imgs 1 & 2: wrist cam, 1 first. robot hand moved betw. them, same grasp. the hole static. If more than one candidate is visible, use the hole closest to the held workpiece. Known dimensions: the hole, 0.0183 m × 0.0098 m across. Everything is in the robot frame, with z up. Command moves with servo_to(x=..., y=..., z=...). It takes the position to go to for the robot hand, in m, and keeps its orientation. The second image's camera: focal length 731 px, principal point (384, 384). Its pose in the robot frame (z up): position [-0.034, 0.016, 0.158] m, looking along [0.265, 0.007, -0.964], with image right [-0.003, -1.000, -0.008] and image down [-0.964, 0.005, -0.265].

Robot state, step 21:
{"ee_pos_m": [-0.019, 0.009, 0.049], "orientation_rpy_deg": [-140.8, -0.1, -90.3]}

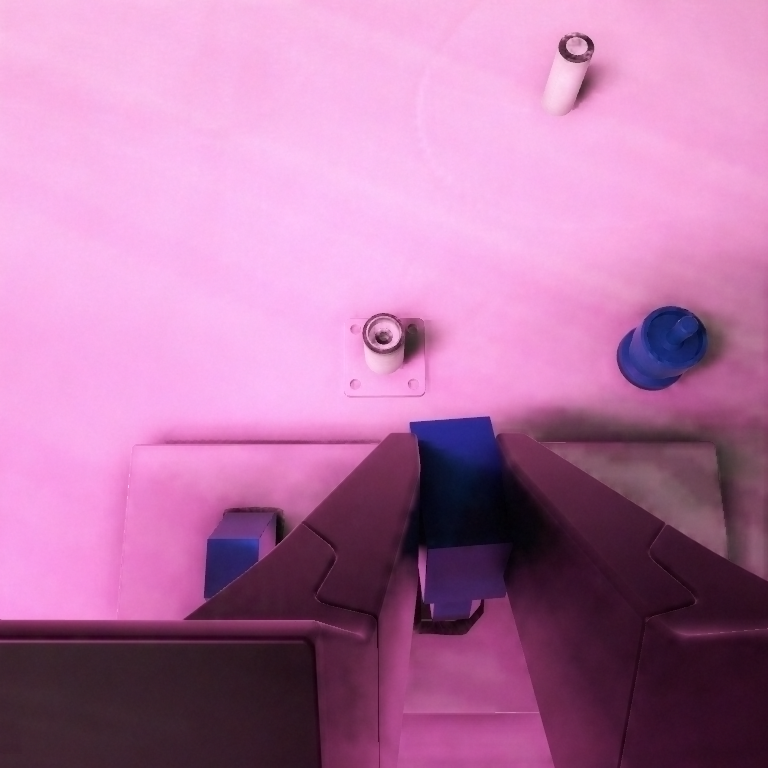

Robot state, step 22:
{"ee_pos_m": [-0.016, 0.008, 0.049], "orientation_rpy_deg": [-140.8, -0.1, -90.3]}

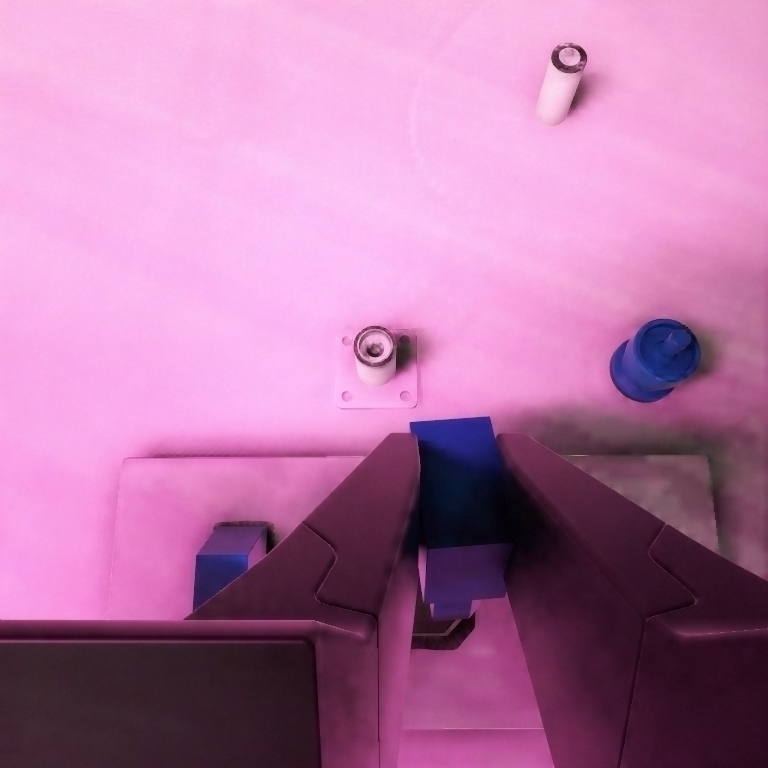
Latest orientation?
[-140.8, -0.1, -90.3]
